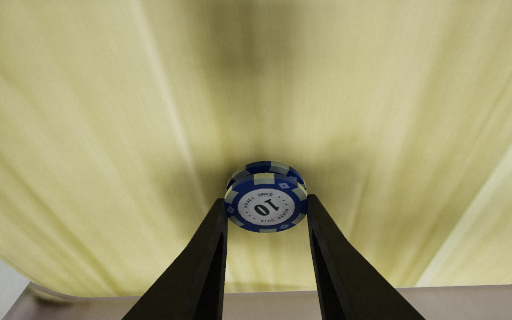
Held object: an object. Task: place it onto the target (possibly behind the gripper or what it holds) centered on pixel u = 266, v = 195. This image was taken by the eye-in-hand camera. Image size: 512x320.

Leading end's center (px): (266, 203)
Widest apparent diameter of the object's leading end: 83 px
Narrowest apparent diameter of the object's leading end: 55 px
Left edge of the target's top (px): (226, 195)
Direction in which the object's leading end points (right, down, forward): [0.01, -0.64, 0.77]
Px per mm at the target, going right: 2.0
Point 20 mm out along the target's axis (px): (266, 229)
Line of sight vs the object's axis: 49°
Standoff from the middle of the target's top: 6 mm
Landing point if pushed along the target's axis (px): (265, 194)
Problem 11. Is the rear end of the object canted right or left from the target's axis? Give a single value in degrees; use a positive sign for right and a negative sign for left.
0
